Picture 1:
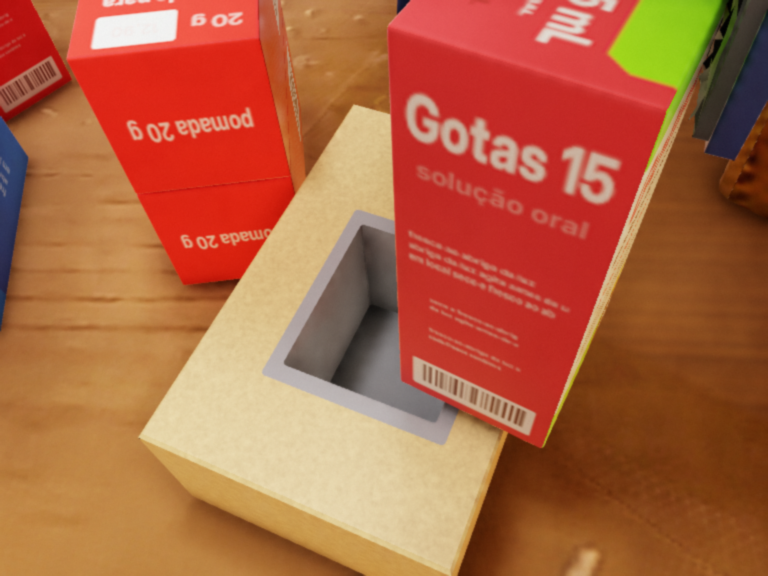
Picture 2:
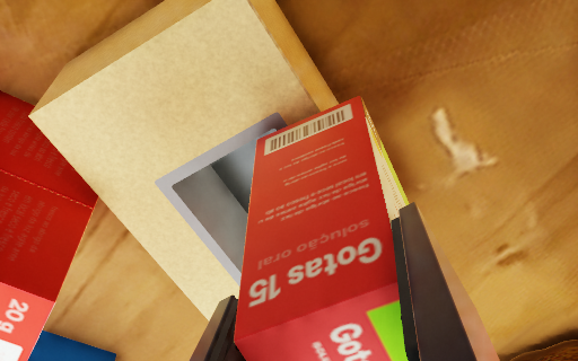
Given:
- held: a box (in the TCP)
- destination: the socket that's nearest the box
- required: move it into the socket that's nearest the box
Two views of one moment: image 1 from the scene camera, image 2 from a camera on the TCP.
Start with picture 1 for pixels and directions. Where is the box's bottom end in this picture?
[506, 344]
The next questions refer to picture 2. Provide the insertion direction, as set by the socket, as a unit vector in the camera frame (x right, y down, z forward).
[-0.03, -0.50, 0.87]
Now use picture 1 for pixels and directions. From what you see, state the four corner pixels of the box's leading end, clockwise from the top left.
[476, 256], [606, 309], [541, 450], [399, 381]
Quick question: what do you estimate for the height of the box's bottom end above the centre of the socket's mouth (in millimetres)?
2.4
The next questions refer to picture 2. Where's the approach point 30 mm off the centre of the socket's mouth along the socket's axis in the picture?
[259, 268]
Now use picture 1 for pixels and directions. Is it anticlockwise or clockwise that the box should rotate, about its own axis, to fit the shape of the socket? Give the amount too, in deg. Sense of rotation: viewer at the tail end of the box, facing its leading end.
6° anticlockwise
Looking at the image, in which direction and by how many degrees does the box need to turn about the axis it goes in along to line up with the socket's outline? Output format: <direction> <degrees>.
counterclockwise 6
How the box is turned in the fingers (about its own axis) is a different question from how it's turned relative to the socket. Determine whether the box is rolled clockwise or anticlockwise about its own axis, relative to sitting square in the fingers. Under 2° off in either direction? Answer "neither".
clockwise
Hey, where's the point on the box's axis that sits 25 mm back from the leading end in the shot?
[519, 278]
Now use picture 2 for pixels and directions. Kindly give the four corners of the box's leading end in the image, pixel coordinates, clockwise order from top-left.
[255, 138], [360, 94], [409, 202], [310, 240]
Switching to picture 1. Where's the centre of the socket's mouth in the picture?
[395, 314]
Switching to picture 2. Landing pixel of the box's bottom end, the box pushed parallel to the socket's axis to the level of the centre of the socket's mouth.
[333, 167]
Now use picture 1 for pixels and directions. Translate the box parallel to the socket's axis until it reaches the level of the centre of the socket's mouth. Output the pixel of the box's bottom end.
[504, 349]
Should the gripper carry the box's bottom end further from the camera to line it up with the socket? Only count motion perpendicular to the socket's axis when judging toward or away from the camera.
yes
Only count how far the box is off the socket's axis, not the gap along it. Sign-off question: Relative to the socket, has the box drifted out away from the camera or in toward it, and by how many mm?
In toward the camera, 6.9 mm
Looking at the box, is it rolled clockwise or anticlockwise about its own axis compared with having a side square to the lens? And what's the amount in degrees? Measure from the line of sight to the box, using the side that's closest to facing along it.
14° clockwise
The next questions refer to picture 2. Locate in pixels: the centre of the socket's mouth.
[260, 209]
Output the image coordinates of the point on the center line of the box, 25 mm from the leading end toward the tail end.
[339, 214]
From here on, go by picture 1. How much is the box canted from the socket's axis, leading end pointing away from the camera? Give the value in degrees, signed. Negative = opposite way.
-3
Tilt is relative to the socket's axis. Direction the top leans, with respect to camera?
Away from the camera.
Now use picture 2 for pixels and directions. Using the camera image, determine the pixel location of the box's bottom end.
[334, 171]
